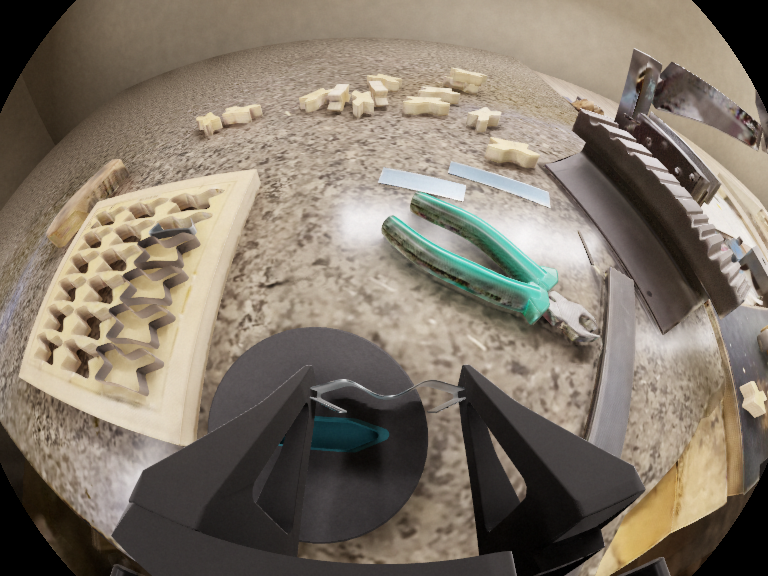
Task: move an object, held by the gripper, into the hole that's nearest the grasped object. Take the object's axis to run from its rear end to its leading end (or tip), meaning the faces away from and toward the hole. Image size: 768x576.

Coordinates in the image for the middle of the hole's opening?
(309, 432)

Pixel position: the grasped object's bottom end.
(387, 399)

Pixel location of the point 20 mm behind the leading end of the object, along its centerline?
(387, 397)

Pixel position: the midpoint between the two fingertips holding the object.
(387, 378)

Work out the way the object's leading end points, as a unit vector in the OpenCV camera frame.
[0.00, 0.41, 0.91]

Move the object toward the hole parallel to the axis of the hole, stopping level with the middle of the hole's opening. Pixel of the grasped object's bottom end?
(386, 400)

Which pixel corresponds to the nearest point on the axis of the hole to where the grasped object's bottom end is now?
(307, 431)

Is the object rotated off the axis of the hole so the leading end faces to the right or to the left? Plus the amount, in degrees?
right, 2°

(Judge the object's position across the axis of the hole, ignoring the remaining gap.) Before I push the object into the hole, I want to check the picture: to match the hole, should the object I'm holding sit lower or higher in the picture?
lower

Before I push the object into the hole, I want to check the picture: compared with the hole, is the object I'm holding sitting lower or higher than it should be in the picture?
higher

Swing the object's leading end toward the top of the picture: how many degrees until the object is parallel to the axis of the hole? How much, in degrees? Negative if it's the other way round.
-8
